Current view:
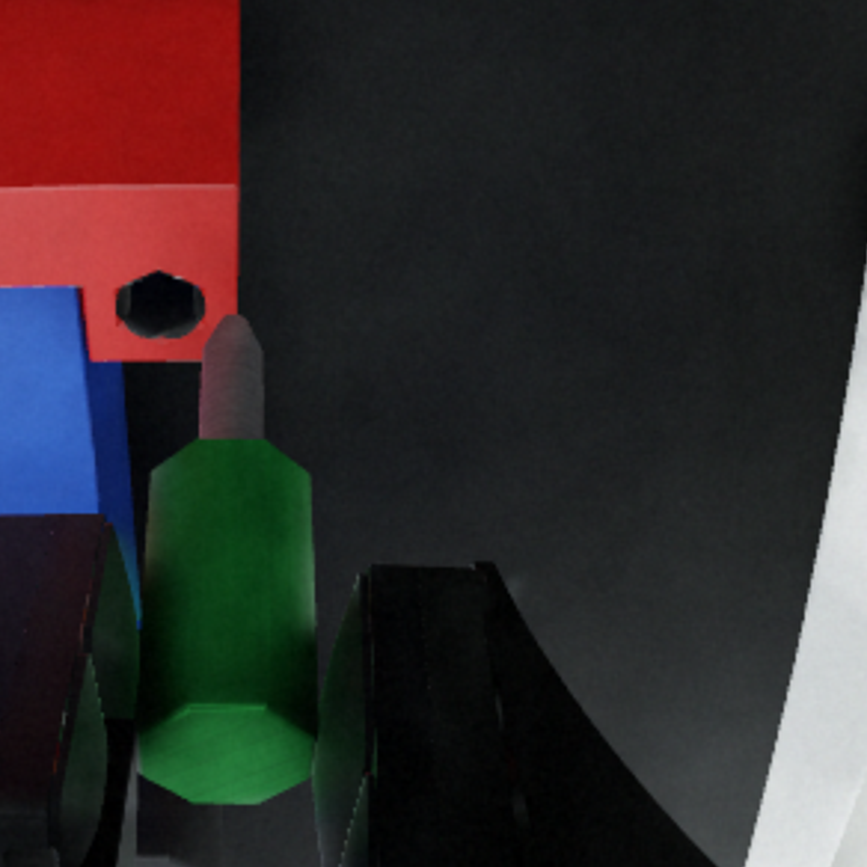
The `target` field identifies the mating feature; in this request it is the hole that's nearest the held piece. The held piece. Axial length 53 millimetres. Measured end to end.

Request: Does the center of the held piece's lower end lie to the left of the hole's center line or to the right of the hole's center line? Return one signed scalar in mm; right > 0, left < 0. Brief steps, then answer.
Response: Leading end at [232, 323], hole at [160, 308]
Gap along the axis ≈ 2.6 mm
Pushed straight in, it lands at [233, 306]
Its miss has a component of 72.9 px right
Scale that way ≈ 9.64 px/mm
Offset = 72.9 / 9.64 = 7.6 mm
=> 7.6

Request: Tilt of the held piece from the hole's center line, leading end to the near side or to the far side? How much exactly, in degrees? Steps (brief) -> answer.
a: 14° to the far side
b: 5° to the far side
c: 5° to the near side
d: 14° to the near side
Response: Leading end at [232, 323]
50 mm back along its center line: [226, 728]
If it were straight, that would be at [230, 755]
The difference has a component of 24.5 px to the near side
At about 6.2 px/mm, that's 24.5 / 6.2 = 4.0 mm
Its rear end leans asin(4.0 / 50) = 5° that way, so its leading end points to the far side
=> b

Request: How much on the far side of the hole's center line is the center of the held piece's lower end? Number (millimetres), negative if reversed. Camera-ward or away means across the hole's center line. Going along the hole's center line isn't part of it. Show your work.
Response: Leading end at [232, 323], hole at [160, 308]
Gap along the axis ≈ 2.6 mm
Pushed straight in, it lands at [233, 306]
Its miss has a component of 4.2 px to the near side
Scale that way ≈ 7.06 px/mm
Offset = 4.2 / 7.06 = 0.6 mm
=> -0.6

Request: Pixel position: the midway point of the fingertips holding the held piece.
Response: [232, 623]

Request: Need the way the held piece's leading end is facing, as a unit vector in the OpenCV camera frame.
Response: [0.00, -0.80, 0.60]

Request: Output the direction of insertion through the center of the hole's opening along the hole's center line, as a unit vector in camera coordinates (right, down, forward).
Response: [-0.01, -0.84, 0.54]

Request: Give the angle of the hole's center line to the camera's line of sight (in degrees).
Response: 42°
